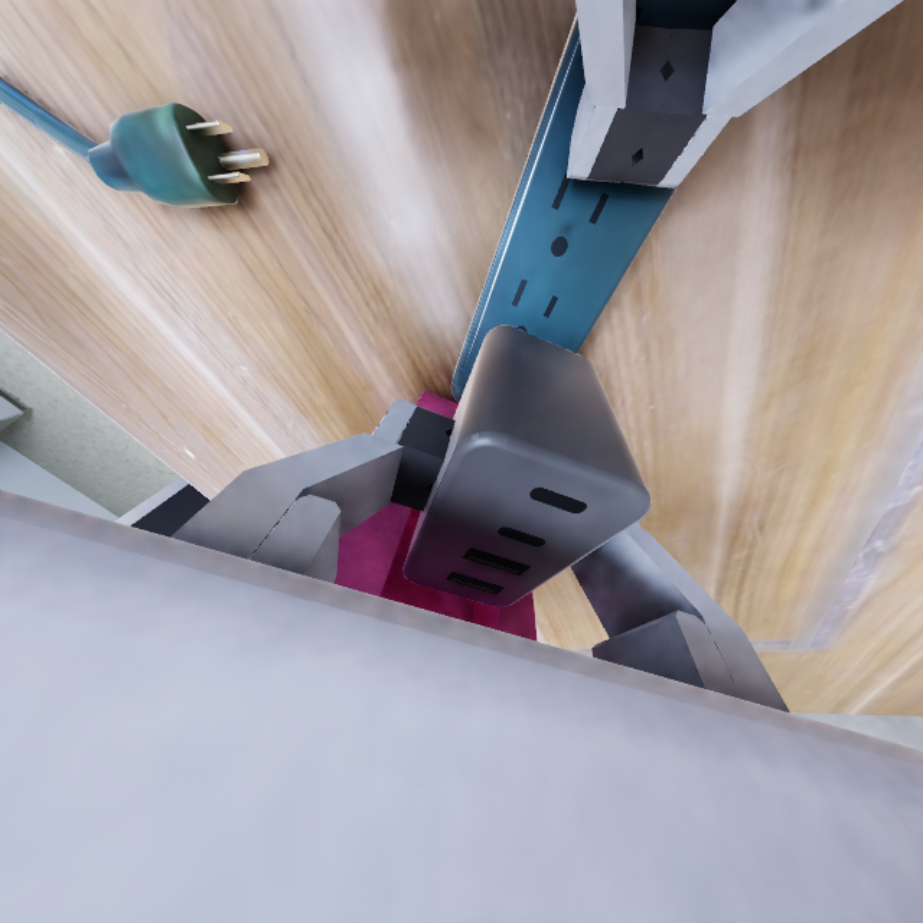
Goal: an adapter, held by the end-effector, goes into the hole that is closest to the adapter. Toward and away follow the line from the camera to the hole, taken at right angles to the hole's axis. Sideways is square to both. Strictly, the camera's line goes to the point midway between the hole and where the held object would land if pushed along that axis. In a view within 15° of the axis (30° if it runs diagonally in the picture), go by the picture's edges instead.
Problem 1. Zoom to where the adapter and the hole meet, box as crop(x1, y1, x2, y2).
crop(290, 250, 770, 730)
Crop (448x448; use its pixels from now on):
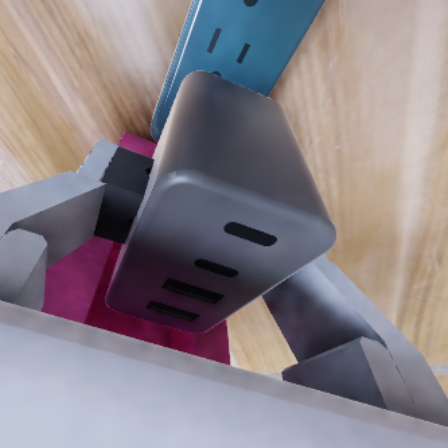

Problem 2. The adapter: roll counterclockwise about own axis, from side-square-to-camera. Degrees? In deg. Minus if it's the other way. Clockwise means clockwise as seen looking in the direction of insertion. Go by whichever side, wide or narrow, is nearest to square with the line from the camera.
20

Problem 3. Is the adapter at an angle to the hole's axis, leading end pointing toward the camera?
No

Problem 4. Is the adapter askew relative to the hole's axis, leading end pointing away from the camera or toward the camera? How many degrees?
Away, 8°

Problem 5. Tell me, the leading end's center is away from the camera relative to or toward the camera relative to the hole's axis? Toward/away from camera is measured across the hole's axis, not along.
Away

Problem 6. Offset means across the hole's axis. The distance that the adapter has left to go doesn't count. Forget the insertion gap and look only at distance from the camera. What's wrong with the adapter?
Too far from the camera.

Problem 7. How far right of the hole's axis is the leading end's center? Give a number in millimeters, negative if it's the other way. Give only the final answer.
0.2

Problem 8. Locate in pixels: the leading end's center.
x=163, y=258

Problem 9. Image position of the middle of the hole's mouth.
x=152, y=274

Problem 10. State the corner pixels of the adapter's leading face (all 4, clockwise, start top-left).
x=139, y=201, x=201, y=222, x=195, y=336, x=106, y=310

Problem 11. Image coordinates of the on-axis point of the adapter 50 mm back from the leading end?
x=242, y=137

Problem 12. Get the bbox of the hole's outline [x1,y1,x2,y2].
[82, 214, 196, 361]

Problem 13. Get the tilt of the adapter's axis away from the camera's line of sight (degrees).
35°

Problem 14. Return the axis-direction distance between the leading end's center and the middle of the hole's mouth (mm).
6.9 mm

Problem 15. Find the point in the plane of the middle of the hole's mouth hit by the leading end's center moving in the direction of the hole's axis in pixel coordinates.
x=156, y=269

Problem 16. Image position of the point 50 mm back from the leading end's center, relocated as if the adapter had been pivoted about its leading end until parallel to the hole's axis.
x=243, y=125
